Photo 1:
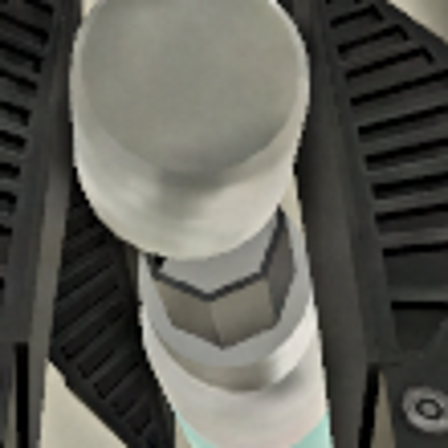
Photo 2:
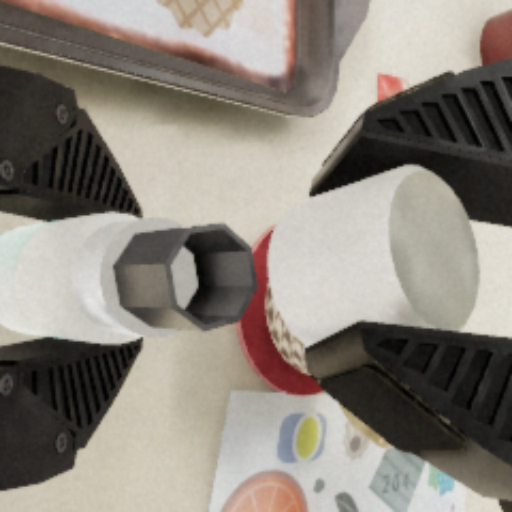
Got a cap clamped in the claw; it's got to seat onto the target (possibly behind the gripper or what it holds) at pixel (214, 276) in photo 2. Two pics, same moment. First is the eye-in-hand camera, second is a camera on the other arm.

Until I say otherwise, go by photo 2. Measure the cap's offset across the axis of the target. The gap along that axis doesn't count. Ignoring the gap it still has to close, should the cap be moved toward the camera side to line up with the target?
Yes
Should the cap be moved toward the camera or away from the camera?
toward the camera
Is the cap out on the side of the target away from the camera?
Yes
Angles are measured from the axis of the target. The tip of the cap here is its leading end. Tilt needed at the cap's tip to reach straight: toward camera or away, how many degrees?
Away, 3.3°
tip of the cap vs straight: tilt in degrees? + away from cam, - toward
-3.3°
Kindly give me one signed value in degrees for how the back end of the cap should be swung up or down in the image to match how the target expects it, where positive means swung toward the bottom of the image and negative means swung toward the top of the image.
+9.0°
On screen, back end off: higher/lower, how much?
Higher, 9.0°
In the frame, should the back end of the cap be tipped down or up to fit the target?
down
